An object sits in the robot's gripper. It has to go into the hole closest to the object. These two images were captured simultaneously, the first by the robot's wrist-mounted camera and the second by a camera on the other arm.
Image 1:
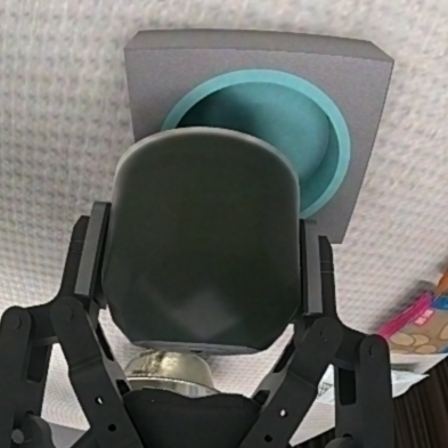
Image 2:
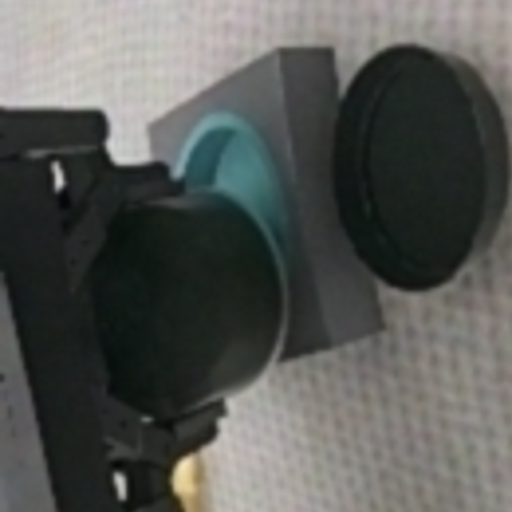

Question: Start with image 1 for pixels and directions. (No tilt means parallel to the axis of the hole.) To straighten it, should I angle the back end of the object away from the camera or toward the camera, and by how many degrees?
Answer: Toward the camera, 20 degrees
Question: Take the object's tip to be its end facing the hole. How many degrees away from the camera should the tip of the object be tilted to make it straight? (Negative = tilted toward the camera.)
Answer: 20°
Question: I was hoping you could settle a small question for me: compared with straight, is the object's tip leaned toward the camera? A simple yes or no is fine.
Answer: Yes
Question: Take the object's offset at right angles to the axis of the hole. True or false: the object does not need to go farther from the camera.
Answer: True
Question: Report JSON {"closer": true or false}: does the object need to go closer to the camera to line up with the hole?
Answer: {"closer": true}
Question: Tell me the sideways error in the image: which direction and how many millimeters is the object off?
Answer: Left, 21.1 mm
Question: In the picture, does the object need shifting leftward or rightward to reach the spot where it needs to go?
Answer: It needs shifting rightward.
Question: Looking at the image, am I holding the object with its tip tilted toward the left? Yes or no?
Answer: No
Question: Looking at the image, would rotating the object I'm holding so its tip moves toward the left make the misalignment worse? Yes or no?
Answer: No
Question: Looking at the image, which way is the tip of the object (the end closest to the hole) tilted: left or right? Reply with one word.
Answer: right
